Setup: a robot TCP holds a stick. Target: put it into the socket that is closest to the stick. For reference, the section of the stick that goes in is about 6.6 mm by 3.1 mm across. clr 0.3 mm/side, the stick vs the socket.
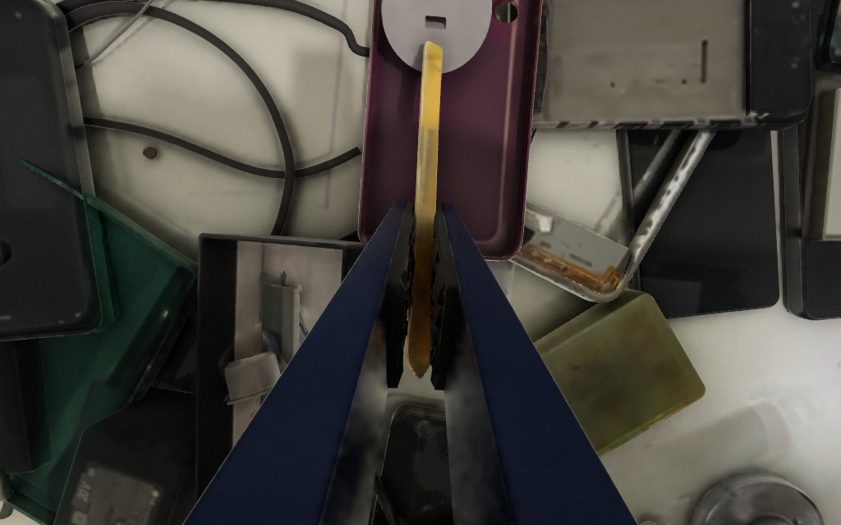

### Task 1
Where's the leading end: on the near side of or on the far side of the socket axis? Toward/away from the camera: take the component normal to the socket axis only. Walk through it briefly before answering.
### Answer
Leading end at [433, 46], socket at [435, 22]
Gap along the axis ≈ 4.7 mm
Pushed straight in, it lands at [433, 36]
Its miss has a component of 13.6 px to the far side
Scale that way ≈ 3.21 px/mm
Offset = 13.6 / 3.21 = 4.2 mm
Answer: Far side
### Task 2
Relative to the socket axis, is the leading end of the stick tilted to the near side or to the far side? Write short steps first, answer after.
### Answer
If it were straight, the stick would be seen about 36° from end-on
It's seen about 38° from end-on
Its rear end leans 38 - 36 = 2° to the far side, so its leading end points to the near side
Answer: Near side
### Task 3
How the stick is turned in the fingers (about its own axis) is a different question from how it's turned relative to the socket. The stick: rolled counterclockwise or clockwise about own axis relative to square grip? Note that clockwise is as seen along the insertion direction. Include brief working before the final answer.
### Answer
Across its leading end, its midline runs from [424, 42] to [441, 49]
Square in the fingers, that would run from [424, 45] to [441, 46]
So it's rolled about 19° clockwise
Answer: Clockwise
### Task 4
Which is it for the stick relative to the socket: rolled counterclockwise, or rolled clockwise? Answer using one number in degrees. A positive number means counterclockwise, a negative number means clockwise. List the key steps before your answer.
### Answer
Across its leading end, its midline runs from [424, 42] to [441, 49]
Matched to the socket, that would run from [424, 45] to [441, 47]
So it's rolled about 18° clockwise
Answer: -18
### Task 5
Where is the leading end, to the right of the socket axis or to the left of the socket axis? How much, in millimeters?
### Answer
0.3 mm left
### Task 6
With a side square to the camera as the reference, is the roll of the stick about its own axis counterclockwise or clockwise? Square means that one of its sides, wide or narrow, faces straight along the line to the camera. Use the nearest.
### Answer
Clockwise
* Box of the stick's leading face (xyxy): [423, 38, 442, 53]
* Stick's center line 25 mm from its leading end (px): [429, 106]
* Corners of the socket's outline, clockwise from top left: [425, 15], [446, 17], [445, 29], [424, 27]
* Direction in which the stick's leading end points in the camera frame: [0.05, -0.98, 0.20]
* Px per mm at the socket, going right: 2.9
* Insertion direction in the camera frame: [0.07, -0.97, 0.22]
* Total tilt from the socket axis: 2 degrees
